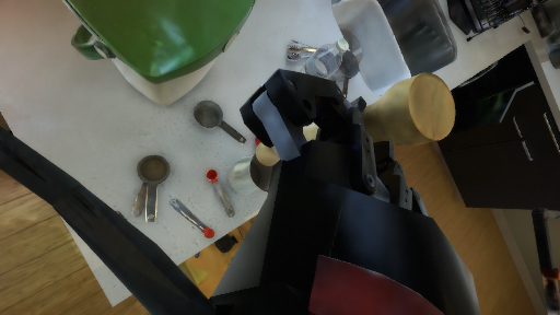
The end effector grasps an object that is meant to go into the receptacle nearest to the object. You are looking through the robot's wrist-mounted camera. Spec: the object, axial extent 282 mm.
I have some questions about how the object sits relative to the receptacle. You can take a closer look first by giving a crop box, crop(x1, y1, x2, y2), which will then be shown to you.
crop(190, 100, 310, 220)
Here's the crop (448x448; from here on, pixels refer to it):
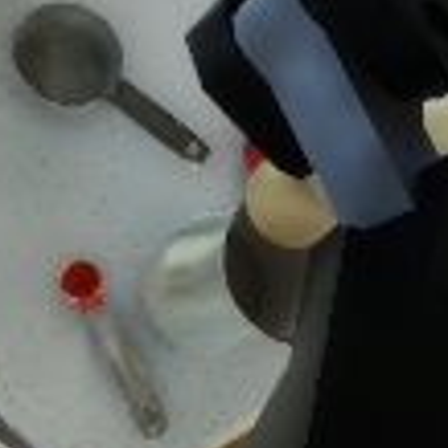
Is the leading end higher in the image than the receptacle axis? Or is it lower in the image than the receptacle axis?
higher
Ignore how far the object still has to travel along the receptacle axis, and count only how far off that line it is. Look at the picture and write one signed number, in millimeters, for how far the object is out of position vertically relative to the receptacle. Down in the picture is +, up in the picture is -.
-28 mm
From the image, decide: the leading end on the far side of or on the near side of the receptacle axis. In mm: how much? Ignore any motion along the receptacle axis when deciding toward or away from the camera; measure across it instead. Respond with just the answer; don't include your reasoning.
near side, 3 mm
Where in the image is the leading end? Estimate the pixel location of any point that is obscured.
(291, 200)
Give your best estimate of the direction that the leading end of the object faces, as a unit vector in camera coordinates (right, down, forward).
[-0.37, 0.08, 0.93]
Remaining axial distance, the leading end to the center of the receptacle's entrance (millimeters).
Can't tell exactly at this size: about 0 to 21 mm. A closer look would settle it.
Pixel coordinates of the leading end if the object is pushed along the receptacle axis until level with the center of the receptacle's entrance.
(279, 205)
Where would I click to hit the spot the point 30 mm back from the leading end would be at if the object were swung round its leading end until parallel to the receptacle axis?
(319, 188)
